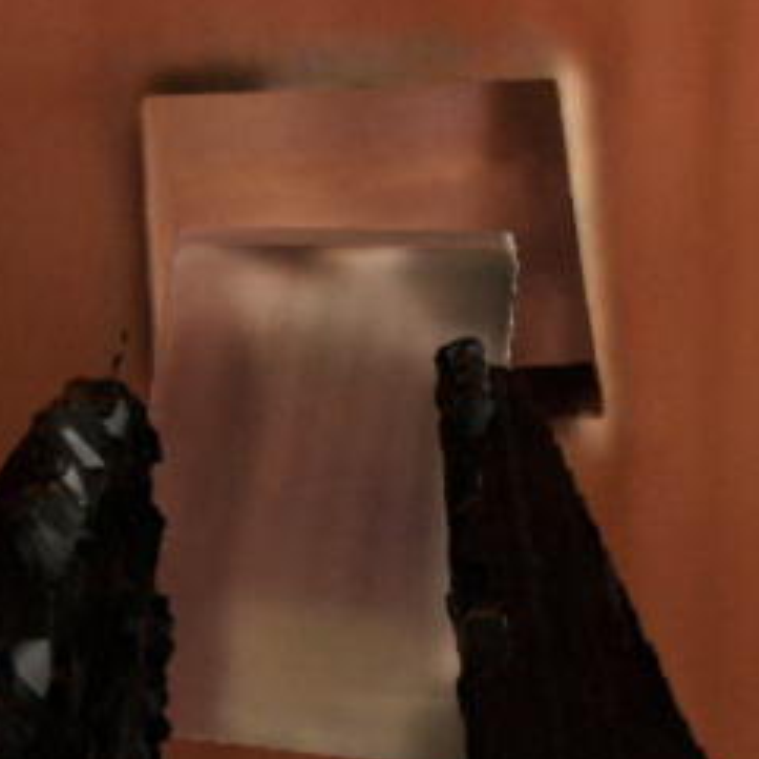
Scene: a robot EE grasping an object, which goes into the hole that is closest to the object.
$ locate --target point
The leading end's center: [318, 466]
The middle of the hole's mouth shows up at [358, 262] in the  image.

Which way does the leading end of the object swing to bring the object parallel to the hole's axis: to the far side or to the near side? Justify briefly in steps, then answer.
If it were straight, the object would be seen about 33° from end-on
It's seen about 21° from end-on
Its tail end leans 33 - 21 = 12° to the near side, so its leading end points to the far side
Answer: Near side
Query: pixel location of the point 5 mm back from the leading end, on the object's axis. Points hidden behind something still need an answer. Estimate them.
[312, 495]
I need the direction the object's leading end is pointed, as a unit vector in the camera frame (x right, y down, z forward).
[0.04, -0.13, 0.99]
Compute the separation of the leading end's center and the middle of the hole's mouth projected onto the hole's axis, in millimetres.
28.5
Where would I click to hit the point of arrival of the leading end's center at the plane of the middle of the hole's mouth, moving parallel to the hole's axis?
[356, 270]
